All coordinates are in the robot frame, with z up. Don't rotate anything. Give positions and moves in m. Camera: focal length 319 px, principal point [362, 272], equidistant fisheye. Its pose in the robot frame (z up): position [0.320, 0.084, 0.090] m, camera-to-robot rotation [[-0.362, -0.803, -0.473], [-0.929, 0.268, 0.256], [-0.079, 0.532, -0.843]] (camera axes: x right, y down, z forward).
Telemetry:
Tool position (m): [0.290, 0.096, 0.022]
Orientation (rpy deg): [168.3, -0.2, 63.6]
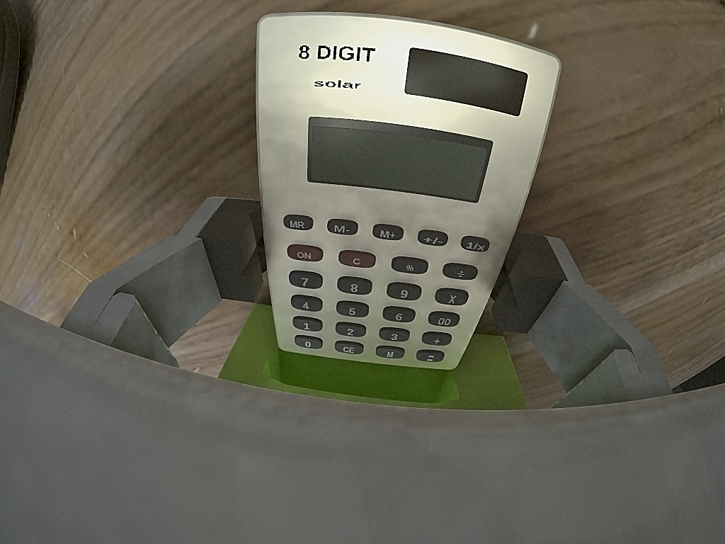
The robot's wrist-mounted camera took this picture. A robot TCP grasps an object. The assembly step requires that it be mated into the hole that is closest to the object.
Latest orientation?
[168.3, -0.2, 63.6]
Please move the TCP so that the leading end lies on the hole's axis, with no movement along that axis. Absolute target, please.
[0.290, 0.096, 0.026]
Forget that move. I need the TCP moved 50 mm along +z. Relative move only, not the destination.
[0.000, 0.000, 0.050]
